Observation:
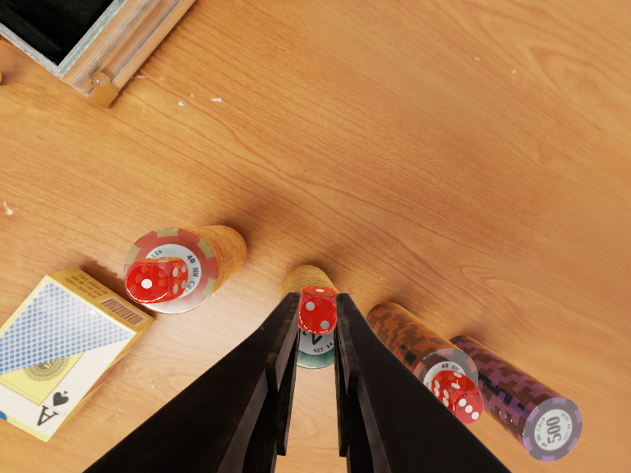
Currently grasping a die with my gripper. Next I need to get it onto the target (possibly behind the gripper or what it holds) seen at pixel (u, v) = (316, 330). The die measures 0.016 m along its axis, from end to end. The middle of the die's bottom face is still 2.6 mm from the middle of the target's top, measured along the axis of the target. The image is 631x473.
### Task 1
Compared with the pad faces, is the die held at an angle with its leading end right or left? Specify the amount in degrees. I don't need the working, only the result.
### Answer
left, 0.7 degrees
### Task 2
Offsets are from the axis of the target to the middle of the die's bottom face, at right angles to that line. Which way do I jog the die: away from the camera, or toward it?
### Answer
away
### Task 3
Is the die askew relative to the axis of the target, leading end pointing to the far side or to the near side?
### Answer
far side
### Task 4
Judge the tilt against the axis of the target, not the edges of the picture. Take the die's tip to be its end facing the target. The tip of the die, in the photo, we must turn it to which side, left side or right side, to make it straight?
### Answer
left
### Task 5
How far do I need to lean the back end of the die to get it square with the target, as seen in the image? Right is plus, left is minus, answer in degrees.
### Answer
6.9°
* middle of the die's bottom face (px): [317, 301]
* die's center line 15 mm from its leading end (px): [317, 314]
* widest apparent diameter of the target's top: 82 px
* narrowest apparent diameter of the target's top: 76 px
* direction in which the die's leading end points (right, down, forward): [0.02, -0.04, 1.00]
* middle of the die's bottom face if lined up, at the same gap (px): [317, 332]
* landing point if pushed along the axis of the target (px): [317, 299]
